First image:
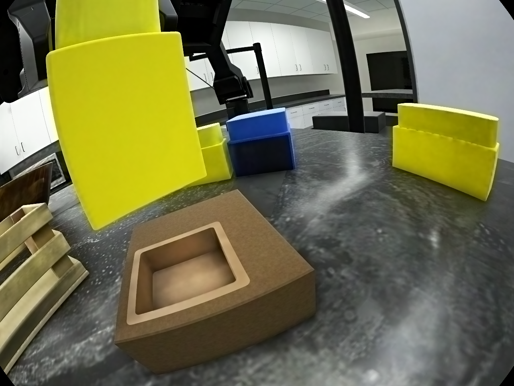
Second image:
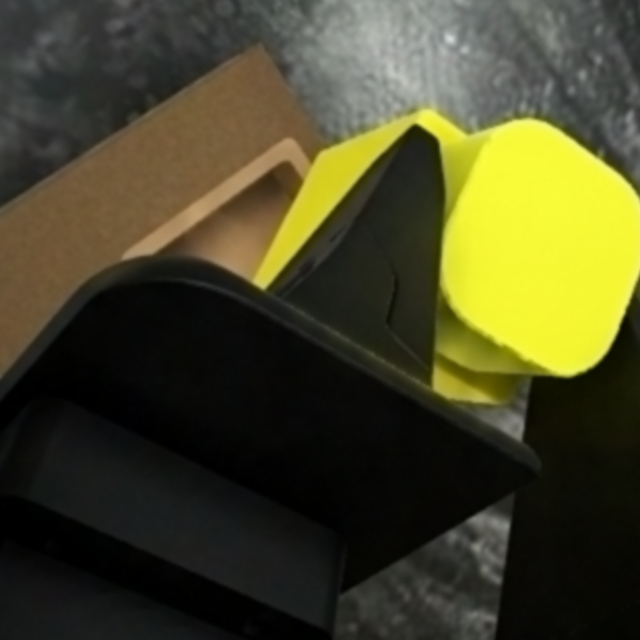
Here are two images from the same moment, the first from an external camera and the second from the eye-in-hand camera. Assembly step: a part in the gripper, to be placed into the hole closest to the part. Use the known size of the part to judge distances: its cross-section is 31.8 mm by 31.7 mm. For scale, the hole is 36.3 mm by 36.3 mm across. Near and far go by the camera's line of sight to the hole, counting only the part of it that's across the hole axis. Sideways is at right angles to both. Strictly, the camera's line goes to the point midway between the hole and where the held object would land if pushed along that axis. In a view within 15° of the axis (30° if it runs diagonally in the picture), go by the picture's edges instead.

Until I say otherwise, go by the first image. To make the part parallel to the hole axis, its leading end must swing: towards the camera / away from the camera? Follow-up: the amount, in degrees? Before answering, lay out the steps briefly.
If it were straight, the part would be seen about 76° from end-on
It's seen about 74° from end-on
Its back end leans 76 - 74 = 2° towards the camera, so its leading end points away from the camera
Final answer: Towards, 2°
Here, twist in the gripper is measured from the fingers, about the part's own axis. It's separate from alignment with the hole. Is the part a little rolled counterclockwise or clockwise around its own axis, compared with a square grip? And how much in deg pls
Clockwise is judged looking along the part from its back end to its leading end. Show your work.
Across its leading end, its midline runs from (89, 211) to (181, 168)
Square in the fingers, that would run from (89, 211) to (182, 168)
So it's rolled about 1° counterclockwise
Final answer: Counterclockwise, 1°
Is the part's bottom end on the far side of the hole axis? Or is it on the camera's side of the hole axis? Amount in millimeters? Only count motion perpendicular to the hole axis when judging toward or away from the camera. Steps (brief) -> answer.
The first image: leading end at (137, 188), hole at (178, 265)
The second image: leading end at (356, 272), hole at (269, 281)
Let g be the gap along the axis, d the offset away from the first image's camera, and s the offset to the right in the first image
s ≈ -1.4 mm
In the first image it looks 25.0 mm out along the axis: 0.81 g + 0.59 d + 0.01 s = 25.0
In the second image it looks 15.0 mm out along the axis: 0.35 g - 0.56 d - 0.75 s = 15.0
Solving: g = 33.7 mm, d = -3.9 mm
Final answer: Camera's side, 3.9 mm
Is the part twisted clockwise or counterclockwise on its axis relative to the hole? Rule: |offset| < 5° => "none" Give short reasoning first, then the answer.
Across its leading end, its midline runs from (89, 211) to (181, 168)
Matched to the hole, that would run from (92, 203) to (187, 173)
So it's rolled about 25° counterclockwise
Final answer: Counterclockwise
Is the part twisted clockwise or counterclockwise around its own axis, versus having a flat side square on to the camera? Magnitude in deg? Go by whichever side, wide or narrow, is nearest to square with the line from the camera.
Counterclockwise, 11°
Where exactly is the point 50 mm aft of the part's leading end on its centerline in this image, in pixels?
(103, 22)
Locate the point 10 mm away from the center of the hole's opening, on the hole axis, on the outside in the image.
(167, 244)
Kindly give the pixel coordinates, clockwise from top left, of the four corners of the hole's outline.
(140, 252), (213, 226), (238, 280), (135, 315)
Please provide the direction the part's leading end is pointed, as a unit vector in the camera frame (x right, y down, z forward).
[0.14, 0.89, 0.43]
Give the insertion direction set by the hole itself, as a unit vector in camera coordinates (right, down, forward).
[0.20, 0.88, 0.42]
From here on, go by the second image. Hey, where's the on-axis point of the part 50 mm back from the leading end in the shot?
(517, 251)
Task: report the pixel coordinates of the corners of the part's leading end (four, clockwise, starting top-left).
(321, 147), (461, 238), (391, 394), (237, 310)
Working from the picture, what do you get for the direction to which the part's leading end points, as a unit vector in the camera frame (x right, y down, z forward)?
[-0.48, 0.07, 0.87]
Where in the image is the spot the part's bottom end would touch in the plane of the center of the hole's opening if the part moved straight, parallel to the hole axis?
(285, 271)
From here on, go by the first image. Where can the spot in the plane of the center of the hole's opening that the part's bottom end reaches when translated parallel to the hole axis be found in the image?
(178, 272)
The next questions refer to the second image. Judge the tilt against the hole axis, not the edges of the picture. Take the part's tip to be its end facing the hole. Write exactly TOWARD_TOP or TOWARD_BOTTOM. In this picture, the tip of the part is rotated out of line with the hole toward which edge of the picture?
TOWARD_BOTTOM
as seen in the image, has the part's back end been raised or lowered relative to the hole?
it's been raised.
